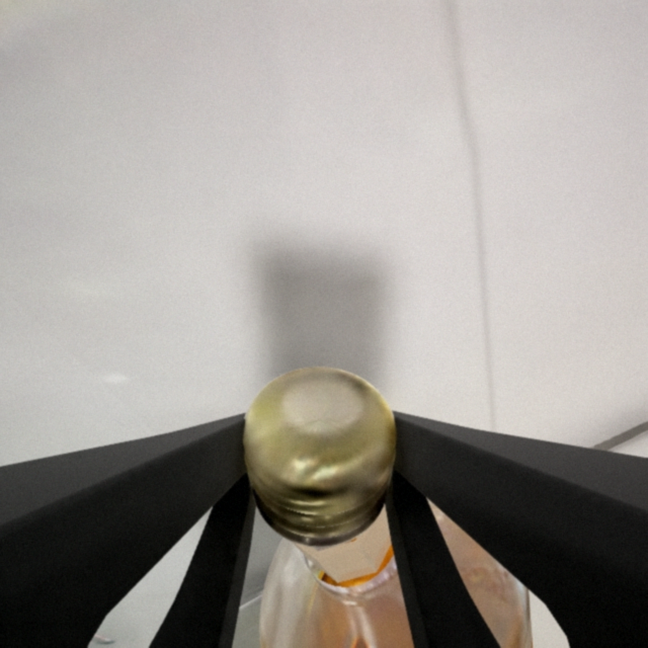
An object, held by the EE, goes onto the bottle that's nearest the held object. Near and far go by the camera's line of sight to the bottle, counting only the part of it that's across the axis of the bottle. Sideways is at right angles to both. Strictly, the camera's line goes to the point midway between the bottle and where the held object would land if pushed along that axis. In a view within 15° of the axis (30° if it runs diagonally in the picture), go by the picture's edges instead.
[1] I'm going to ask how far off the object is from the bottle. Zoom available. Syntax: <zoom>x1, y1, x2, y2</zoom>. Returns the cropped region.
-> <zoom>180, 400, 410, 630</zoom>
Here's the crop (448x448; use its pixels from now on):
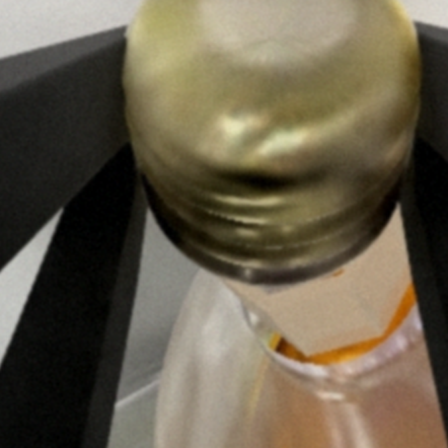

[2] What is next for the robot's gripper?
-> Swing the object's tail end 16° to the left and 12° away from the viewer, pivoting on its lower end. Shift the object 1.4 mm to the left and 1.8 mm toward the viewer. Then push it straight on.
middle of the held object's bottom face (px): [272, 141]
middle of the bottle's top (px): [292, 194]
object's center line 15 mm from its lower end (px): [276, 62]
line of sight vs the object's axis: 28°
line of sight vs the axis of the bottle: 30°
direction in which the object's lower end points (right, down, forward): [-0.03, 0.76, 0.65]
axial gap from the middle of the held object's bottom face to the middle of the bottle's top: 7.7 mm
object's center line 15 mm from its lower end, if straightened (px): [223, 64]
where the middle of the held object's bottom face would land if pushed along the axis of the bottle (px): [294, 174]
